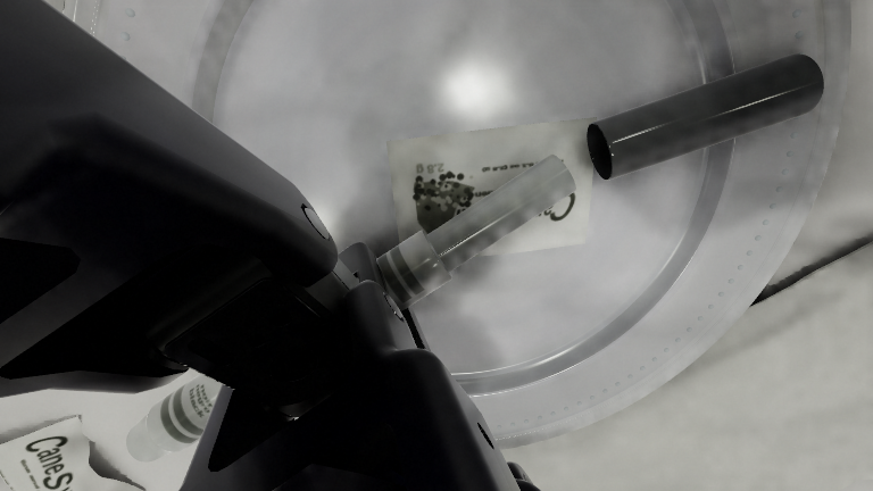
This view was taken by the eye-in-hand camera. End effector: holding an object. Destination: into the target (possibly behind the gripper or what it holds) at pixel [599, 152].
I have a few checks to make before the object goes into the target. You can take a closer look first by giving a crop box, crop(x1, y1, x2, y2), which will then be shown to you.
crop(390, 0, 700, 310)
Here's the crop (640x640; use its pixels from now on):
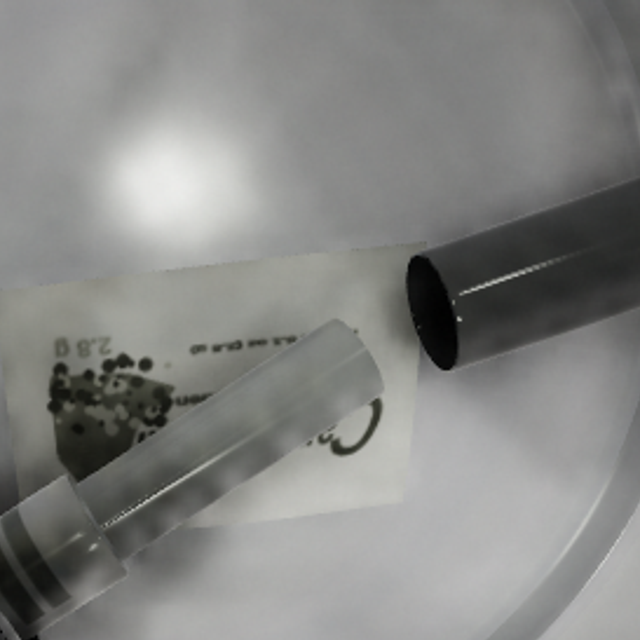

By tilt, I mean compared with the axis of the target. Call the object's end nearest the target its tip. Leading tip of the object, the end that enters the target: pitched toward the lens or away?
Away

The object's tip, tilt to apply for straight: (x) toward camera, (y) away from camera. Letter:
x

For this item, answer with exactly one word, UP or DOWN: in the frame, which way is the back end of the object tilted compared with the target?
DOWN

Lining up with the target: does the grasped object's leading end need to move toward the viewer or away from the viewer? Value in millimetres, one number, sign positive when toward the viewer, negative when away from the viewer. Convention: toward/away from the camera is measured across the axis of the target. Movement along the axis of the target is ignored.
-1

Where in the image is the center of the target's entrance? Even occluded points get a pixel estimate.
(431, 313)

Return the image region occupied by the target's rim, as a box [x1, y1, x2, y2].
[407, 255, 458, 370]

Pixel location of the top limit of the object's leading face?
(331, 317)

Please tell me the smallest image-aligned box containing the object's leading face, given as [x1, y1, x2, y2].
[328, 317, 383, 396]

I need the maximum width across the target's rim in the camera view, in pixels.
119

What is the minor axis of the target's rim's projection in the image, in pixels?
40

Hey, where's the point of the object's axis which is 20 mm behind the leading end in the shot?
(211, 450)

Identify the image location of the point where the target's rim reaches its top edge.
(414, 255)

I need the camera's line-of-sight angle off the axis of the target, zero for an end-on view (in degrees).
72

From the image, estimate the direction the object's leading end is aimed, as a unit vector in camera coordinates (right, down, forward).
[0.84, -0.54, -0.07]

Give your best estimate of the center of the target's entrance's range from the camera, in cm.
10.6 cm

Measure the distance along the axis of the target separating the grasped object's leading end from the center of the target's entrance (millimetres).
10

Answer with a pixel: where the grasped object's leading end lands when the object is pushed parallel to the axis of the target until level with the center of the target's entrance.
(440, 328)

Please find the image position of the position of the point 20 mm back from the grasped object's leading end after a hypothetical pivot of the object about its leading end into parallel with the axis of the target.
(192, 412)
